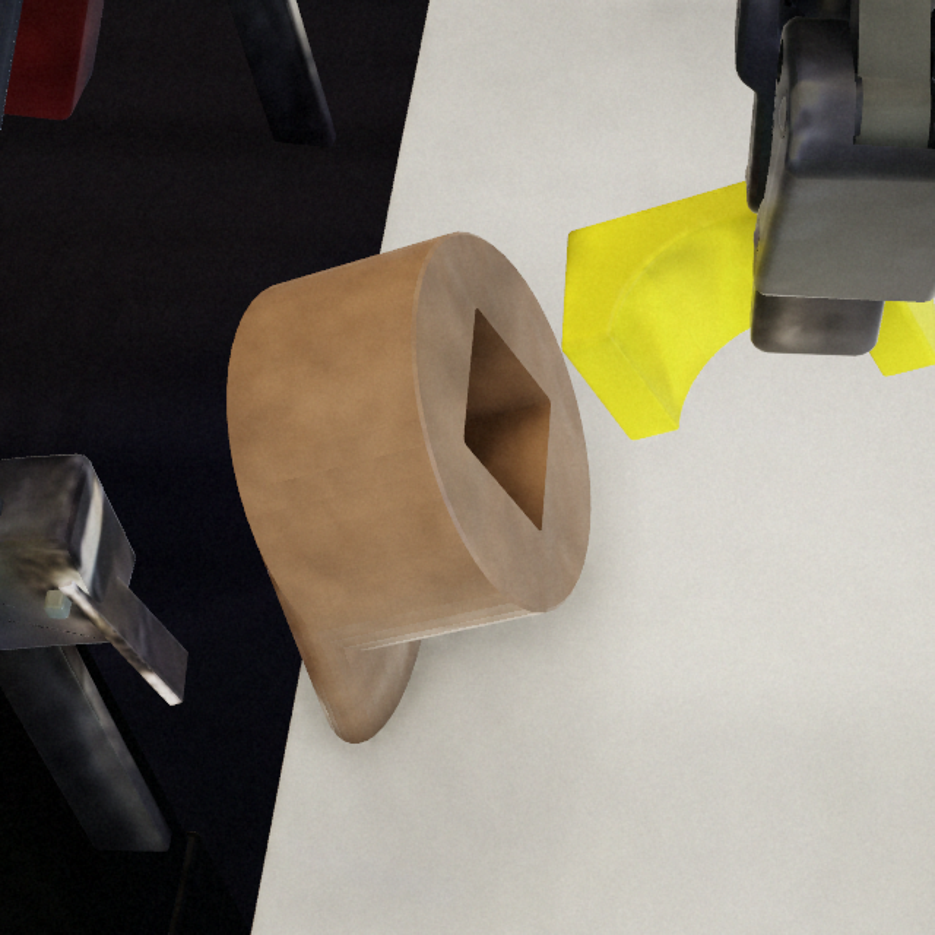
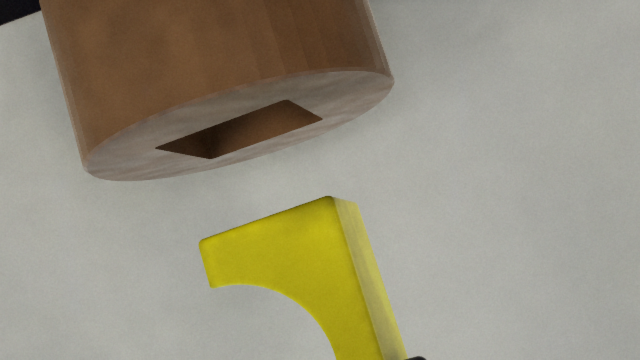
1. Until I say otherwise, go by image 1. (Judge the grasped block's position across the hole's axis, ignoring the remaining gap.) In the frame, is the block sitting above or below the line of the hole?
Above
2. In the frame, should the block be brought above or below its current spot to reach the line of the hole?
Below
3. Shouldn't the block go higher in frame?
No
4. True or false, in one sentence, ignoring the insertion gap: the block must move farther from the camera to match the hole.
True, it must move farther from the camera.
